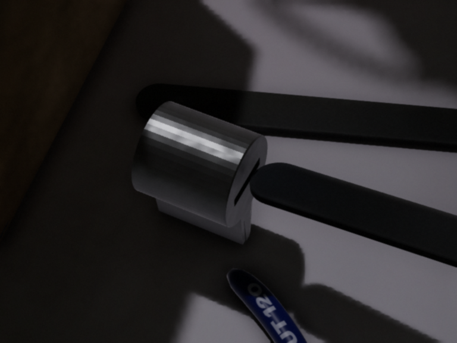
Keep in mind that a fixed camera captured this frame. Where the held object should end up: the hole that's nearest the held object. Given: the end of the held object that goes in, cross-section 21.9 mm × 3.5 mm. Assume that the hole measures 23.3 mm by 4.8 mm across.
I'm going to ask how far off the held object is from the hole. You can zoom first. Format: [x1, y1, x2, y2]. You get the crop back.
[210, 60, 450, 300]
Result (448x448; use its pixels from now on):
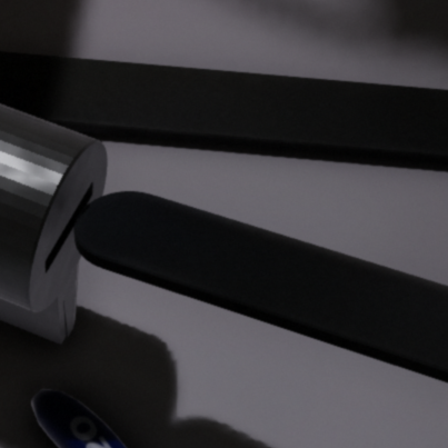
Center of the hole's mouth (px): (69, 227)
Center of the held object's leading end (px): (80, 215)
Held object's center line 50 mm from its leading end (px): (304, 287)
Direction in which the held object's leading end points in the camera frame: [-0.86, -0.28, 0.42]
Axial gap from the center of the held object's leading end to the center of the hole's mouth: 4 mm
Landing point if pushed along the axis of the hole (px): (65, 209)
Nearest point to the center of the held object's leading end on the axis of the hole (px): (84, 233)
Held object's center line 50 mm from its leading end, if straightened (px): (307, 302)
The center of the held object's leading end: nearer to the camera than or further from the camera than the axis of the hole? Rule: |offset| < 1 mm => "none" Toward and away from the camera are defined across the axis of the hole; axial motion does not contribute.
Nearer
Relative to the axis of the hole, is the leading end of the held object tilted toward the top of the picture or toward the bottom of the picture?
Down
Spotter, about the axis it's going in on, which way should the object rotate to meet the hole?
Counterclockwise
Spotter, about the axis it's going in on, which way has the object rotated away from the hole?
Clockwise
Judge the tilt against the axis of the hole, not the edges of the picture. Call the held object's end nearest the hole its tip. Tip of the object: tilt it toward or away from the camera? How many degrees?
Toward, 9°
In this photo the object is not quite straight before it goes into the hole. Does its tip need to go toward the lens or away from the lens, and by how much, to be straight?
Toward the lens, 9°
